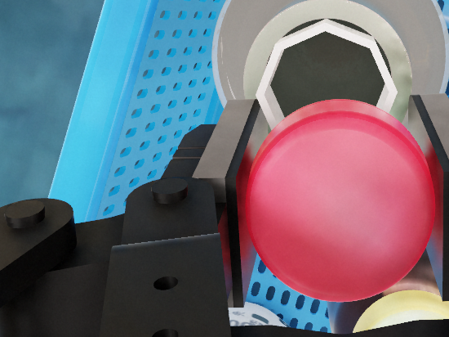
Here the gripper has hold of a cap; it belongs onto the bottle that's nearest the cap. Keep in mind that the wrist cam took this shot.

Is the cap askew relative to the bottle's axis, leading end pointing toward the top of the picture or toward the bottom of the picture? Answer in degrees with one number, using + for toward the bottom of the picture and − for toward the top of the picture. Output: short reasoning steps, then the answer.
Leading end at (339, 188)
10 mm back along its center line: (340, 201)
If it were straight, that would be at (339, 205)
The difference has a component of 4.5 px toward the top of the picture
At about 6.22 px/mm, that's 4.5 / 6.22 = 0.7 mm
Its rear end leans asin(0.7 / 10) = 4° that way, so its leading end points toward the bottom of the picture
=> 4
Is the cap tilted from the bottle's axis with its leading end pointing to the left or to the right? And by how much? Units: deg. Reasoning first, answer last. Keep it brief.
Leading end at (339, 188)
10 mm back along its center line: (340, 201)
If it were straight, that would be at (339, 205)
The difference has a component of 0.7 px to the right
At about 6.31 px/mm, that's 0.7 / 6.31 = 0.1 mm
Its rear end leans asin(0.1 / 10) = 1° that way, so its leading end points to the left
=> left, 1 deg
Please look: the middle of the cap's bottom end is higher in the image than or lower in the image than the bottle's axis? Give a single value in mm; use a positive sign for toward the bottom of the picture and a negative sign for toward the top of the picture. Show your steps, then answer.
Leading end at (339, 188), bottle at (326, 93)
Gap along the axis ≈ 7.8 mm
Pushed straight on, it lands at (340, 177)
Its miss has a component of 84.0 px toward the bottom of the picture
Scale that way ≈ 5.52 px/mm
Offset = 84.0 / 5.52 = 15.2 mm
=> 15.2
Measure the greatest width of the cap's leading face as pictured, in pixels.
181 px
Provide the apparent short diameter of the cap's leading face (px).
178 px
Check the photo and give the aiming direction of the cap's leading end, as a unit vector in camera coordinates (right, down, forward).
[-0.02, 0.01, 1.00]
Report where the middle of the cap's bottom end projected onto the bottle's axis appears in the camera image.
(325, 100)
